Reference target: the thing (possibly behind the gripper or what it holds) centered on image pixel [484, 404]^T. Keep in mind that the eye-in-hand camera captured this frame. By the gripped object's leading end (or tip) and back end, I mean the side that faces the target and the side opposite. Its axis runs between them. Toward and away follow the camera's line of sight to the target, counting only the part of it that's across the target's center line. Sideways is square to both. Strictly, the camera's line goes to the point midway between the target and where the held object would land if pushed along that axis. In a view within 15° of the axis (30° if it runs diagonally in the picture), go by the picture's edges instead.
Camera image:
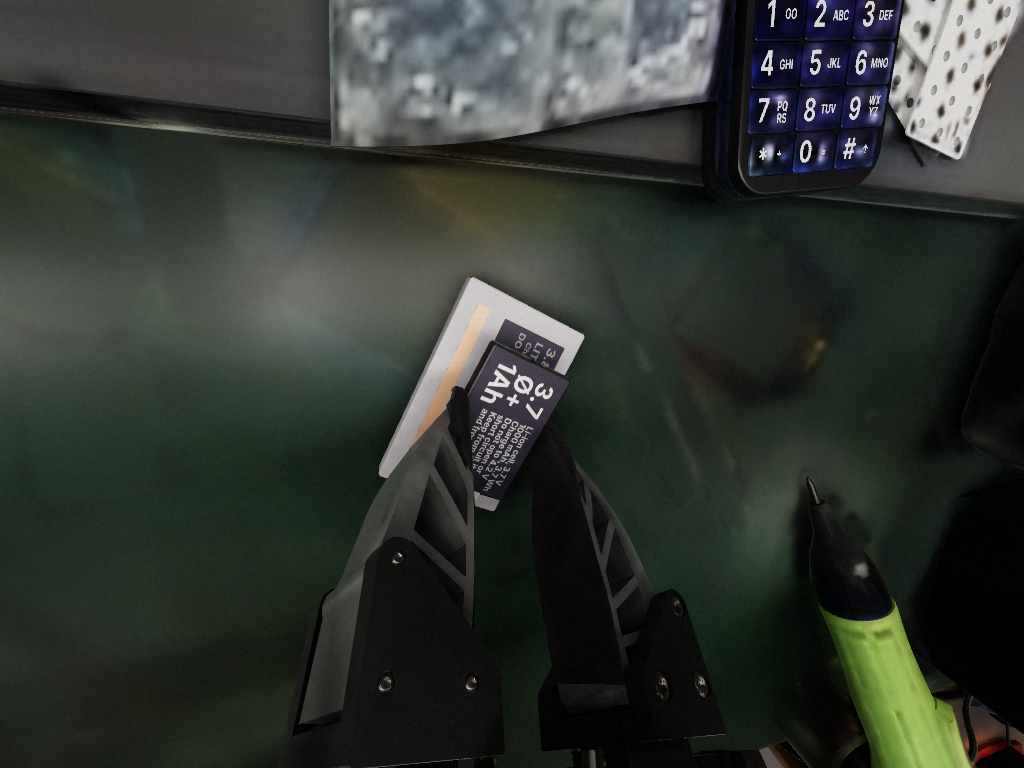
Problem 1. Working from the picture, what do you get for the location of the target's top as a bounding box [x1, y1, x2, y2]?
[376, 274, 587, 513]
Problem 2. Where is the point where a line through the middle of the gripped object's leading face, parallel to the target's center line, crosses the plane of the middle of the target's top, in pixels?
[484, 405]
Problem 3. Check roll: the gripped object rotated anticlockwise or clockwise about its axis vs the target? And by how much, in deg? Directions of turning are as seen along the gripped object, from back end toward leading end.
Clockwise, 1°
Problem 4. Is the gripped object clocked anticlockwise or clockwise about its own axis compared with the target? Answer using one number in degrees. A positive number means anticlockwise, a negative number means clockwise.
-1
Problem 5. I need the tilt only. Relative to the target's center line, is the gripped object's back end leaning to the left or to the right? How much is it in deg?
Right, 1°
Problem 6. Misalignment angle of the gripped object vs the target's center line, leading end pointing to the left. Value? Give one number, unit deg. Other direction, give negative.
1
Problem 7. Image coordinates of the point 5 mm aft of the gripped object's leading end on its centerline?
[498, 428]
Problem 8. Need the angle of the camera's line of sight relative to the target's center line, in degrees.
22°
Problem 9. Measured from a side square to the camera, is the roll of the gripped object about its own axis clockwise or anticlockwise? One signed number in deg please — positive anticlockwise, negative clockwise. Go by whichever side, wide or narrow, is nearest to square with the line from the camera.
31
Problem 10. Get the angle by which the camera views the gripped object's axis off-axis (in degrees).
31°
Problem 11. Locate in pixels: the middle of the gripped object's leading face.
[494, 422]
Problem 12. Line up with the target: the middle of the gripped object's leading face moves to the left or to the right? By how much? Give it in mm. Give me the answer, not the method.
Right, 0.1 mm
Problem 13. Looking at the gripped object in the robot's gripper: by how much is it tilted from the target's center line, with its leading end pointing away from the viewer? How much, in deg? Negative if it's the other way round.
-7
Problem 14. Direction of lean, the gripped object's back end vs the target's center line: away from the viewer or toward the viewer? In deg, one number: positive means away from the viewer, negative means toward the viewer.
7
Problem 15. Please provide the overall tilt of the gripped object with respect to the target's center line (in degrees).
7°
